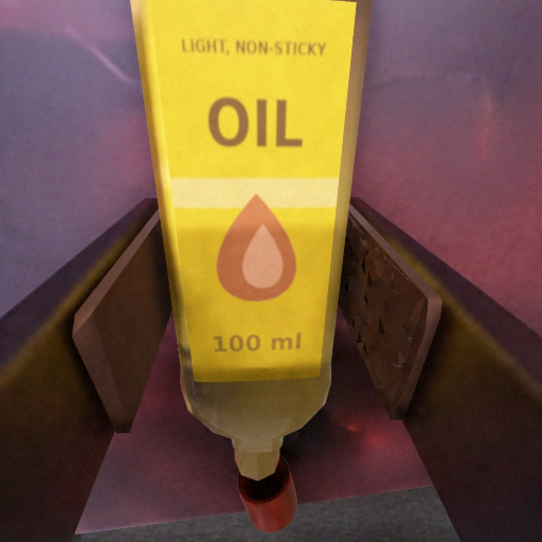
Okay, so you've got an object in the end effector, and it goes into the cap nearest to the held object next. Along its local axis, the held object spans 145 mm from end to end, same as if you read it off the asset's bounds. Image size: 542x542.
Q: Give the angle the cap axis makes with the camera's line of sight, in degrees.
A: 34 deg
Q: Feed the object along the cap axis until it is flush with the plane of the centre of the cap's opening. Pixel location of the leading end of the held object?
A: [264, 479]
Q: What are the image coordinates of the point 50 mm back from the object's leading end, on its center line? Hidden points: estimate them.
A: [256, 344]
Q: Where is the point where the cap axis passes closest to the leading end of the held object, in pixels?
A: [256, 454]
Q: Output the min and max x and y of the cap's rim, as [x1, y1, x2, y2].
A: [240, 453, 285, 500]
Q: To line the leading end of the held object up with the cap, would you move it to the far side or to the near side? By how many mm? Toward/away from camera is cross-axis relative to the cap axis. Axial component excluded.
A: far side, 1.6 mm
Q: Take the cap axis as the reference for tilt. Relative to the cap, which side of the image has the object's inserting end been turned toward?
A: Left
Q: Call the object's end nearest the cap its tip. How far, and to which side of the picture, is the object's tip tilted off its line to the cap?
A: 11° to the left
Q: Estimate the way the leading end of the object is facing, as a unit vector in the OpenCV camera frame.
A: [-0.01, 0.91, 0.42]
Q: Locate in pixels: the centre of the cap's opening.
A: [263, 475]
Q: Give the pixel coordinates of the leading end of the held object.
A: [257, 458]
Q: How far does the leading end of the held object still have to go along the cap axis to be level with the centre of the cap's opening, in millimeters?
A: 12.1 mm
